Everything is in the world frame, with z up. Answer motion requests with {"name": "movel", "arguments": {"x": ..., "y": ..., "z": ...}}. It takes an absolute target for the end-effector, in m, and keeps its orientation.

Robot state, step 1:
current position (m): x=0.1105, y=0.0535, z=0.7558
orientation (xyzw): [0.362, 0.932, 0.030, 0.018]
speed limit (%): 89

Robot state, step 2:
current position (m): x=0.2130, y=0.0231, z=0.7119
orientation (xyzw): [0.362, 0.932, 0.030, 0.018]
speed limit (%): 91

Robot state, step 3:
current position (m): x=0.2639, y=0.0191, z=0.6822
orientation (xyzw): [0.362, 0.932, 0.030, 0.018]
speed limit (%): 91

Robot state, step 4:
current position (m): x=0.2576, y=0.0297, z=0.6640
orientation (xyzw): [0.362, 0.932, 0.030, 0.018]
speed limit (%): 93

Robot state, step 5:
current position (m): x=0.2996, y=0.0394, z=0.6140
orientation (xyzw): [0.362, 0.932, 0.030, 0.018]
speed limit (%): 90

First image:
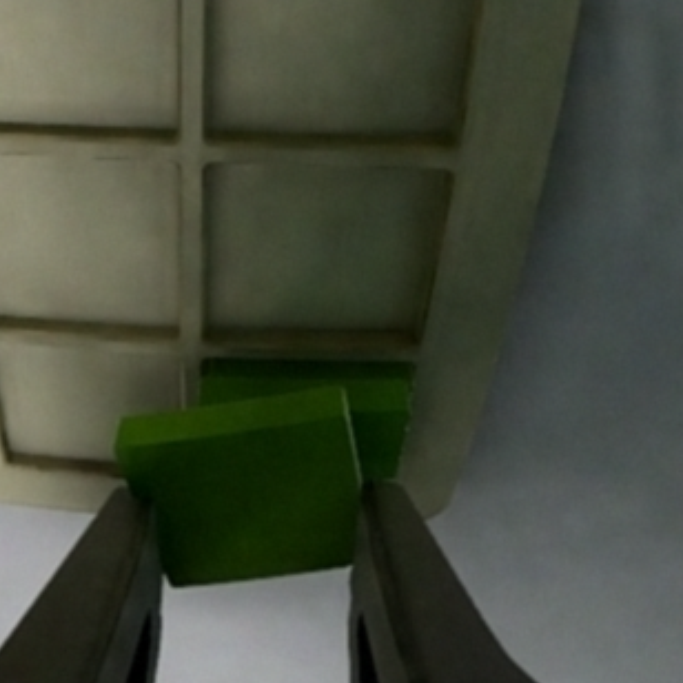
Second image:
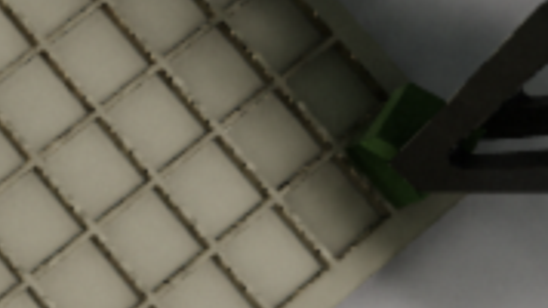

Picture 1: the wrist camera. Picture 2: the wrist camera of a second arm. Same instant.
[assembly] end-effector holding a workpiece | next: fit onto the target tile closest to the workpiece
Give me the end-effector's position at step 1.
x=0.1105, y=0.0535, z=0.7558
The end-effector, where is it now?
x=0.2996, y=0.0394, z=0.6140
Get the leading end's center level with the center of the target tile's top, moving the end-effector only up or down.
{"name": "movel", "arguments": {"x": 0.2996, "y": 0.0394, "z": 0.6087}}
